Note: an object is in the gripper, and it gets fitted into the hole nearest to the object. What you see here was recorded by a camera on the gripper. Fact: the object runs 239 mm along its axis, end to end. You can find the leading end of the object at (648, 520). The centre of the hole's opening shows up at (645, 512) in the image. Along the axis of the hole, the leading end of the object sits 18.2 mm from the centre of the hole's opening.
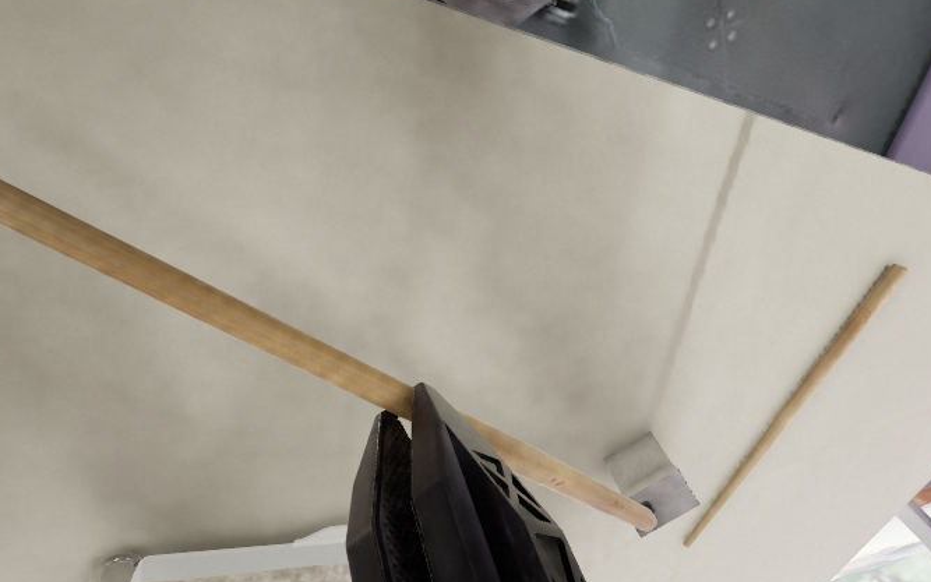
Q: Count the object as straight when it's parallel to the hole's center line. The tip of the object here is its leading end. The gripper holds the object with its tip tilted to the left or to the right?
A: The tip is tilted to the right.

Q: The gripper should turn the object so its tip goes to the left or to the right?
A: So the tip goes to the left.

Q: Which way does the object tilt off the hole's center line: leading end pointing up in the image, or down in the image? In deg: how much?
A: Down, 16°

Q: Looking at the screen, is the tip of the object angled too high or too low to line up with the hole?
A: Too low

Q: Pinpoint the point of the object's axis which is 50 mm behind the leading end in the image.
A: (600, 497)

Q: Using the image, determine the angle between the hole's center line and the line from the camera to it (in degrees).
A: 8°

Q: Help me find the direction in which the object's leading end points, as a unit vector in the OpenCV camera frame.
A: [0.54, 0.52, 0.67]

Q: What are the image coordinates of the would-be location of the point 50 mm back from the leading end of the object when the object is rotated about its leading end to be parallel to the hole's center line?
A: (655, 547)

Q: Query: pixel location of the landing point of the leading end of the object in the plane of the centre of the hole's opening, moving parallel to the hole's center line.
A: (646, 513)
